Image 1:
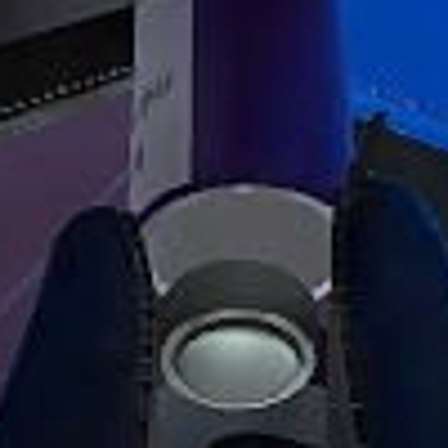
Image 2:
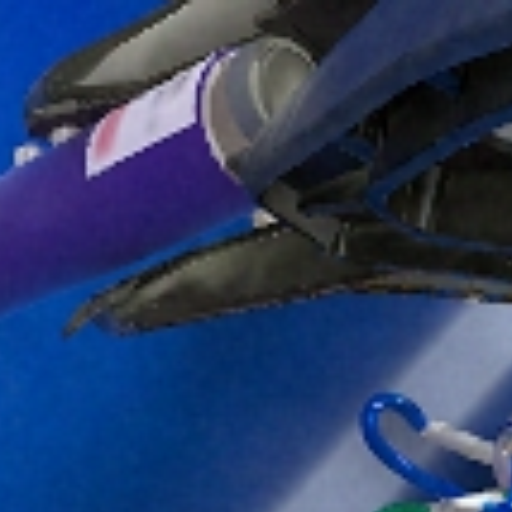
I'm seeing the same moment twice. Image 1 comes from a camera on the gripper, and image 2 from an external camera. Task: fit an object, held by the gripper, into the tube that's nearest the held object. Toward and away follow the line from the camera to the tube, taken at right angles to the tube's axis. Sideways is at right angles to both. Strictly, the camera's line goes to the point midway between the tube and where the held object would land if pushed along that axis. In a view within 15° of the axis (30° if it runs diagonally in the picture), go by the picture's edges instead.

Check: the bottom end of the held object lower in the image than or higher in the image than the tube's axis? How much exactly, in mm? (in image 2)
higher, 1.6 mm
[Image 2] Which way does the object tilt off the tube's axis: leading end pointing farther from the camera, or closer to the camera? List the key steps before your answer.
Leading end at (263,99)
10 mm back along its center line: (350,66)
If it were straight, that would be at (340,58)
The difference has a component of 5.8 px farther from the camera
At about 9.22 px/mm, that's 5.8 / 9.22 = 0.6 mm
Its tail end leans asin(0.6 / 10) = 3° that way, so its leading end points closer to the camera
Answer: closer
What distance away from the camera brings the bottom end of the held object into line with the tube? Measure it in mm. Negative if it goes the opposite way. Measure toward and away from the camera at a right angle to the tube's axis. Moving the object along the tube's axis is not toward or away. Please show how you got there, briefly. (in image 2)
Image 2: leading end at (263,99), tube at (260,124)
Image 1: leading end at (237,309), tube at (245,250)
Let g be the gap along the axis, d the offset away from image 2's camera, and s the offset downward in image 2
s ≈ -1.6 mm
In image 2 it looks 1.0 mm out along the axis: 0.67 g + 0.74 d + 0.01 s = 1.0
In image 1 it looks 2.9 mm out along the axis: 0.85 g - 0.34 d - 0.4 s = 2.9
Solving: g = 2.4 mm, d = -0.8 mm
Answer: 0.8
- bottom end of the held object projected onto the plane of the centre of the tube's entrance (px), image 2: (246,109)
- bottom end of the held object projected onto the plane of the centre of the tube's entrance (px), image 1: (237,267)
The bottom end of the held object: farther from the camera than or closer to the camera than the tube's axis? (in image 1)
farther
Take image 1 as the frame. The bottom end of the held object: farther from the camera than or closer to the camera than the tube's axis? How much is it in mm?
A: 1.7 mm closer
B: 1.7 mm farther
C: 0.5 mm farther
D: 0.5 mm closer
B
